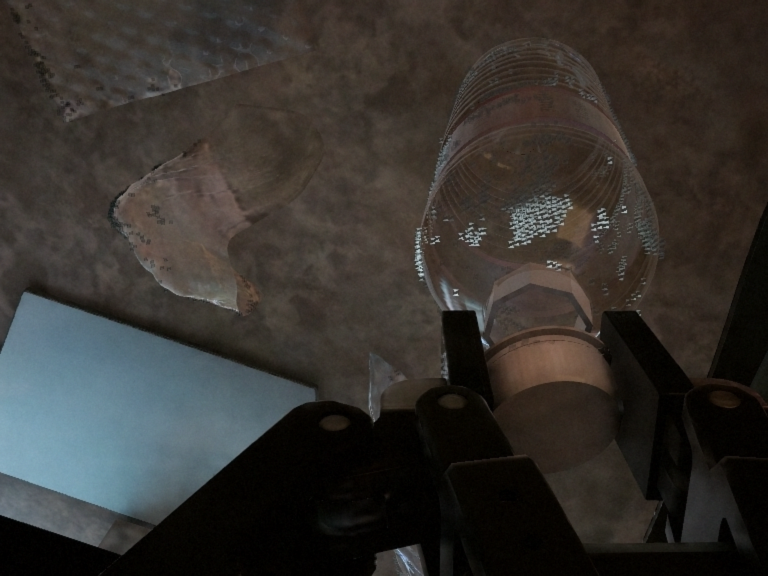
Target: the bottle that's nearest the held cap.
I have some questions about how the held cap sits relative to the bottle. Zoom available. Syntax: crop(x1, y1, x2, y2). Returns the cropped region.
crop(380, 170, 670, 460)
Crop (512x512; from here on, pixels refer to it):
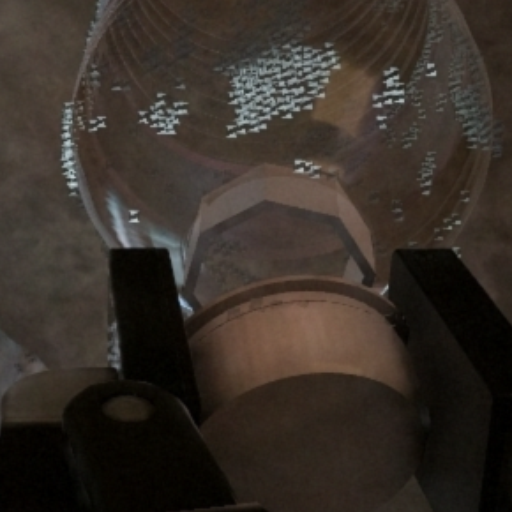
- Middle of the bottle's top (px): (277, 285)
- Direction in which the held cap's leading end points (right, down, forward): [-0.06, -0.62, 0.79]
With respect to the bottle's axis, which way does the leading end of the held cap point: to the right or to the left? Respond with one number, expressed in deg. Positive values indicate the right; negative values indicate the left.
-11
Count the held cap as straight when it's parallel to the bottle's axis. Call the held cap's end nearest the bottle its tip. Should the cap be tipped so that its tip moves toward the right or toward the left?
Its tip should move toward the right.
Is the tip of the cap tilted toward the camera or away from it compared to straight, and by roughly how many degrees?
Toward the camera, 12°
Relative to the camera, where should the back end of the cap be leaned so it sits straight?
Toward the camera
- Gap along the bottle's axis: 21 mm
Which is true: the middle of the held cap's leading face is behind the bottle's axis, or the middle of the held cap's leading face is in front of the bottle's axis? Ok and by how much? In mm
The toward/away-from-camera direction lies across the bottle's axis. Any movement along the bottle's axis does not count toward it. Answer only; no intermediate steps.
In front, 1 mm
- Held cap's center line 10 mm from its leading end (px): (301, 433)
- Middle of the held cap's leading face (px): (282, 370)
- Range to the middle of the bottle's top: 18.8 cm
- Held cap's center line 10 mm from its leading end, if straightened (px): (283, 420)
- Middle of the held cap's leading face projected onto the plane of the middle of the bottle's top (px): (279, 279)
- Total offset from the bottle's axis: 1 mm
